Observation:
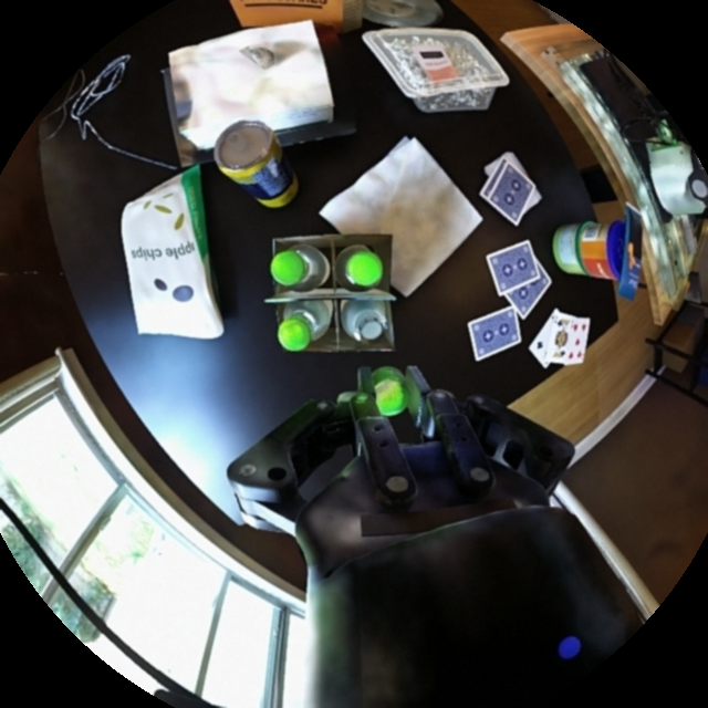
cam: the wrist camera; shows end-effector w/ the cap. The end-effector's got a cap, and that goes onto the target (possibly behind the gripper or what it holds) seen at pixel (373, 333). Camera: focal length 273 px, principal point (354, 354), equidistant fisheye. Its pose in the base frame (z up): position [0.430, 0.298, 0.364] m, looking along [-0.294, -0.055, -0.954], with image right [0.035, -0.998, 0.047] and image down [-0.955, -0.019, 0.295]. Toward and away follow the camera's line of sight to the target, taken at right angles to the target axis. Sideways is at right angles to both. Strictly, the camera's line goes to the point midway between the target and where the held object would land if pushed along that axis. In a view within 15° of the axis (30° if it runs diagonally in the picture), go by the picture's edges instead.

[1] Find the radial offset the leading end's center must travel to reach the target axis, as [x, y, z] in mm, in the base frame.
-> [24.1, 4.6, 0.0]

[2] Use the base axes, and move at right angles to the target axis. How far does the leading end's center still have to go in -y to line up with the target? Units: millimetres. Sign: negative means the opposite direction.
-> -4.6

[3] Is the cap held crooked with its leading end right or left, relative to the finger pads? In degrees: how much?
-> left, 2°

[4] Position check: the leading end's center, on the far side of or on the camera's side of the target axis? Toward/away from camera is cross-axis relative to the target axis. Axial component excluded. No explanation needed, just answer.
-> far side

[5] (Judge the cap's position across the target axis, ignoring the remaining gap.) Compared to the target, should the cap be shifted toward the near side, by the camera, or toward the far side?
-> Toward the near side, 23.6 mm.

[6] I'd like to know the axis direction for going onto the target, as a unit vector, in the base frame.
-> [0.00, 0.00, -1.00]

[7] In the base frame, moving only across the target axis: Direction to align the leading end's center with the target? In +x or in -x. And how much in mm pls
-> +x, 24.1 mm

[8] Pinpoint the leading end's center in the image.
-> (385, 384)

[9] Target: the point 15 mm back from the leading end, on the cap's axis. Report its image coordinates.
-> (390, 396)

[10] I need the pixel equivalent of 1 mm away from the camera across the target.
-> 1.3

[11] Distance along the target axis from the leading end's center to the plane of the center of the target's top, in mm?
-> Hard to tell when looking along the axis: about 29 to 51 mm. A side view would settle it.

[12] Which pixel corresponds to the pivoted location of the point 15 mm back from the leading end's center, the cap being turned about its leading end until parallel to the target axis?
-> (389, 395)

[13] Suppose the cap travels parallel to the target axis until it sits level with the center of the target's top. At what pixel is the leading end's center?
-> (377, 363)
